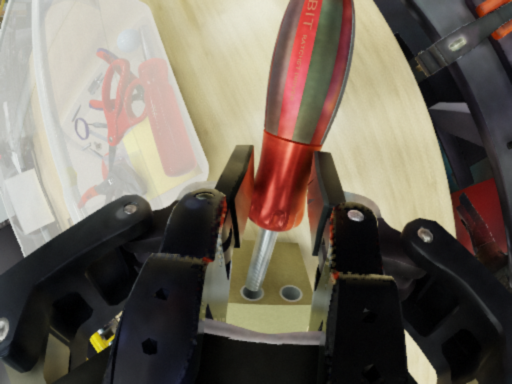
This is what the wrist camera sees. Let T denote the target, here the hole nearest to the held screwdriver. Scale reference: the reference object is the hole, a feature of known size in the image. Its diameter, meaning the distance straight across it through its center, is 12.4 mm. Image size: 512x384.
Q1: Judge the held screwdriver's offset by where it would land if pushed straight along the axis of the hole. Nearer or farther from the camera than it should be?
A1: nearer
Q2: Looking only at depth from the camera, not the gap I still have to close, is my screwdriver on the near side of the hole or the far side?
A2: It's on the near side.
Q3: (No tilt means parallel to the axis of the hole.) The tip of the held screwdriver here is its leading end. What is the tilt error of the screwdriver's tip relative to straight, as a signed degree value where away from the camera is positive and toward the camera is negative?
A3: +3°
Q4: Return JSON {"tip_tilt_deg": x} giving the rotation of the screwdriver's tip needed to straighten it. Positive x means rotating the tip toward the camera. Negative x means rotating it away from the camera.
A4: {"tip_tilt_deg": 3}
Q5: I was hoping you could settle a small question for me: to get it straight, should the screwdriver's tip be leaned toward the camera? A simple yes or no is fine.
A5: Yes
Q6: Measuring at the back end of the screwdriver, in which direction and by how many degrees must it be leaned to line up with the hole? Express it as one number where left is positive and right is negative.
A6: +6°
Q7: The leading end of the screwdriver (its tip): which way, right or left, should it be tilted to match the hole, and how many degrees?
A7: Right, 6°
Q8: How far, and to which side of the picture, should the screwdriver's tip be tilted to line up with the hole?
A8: 6° to the right
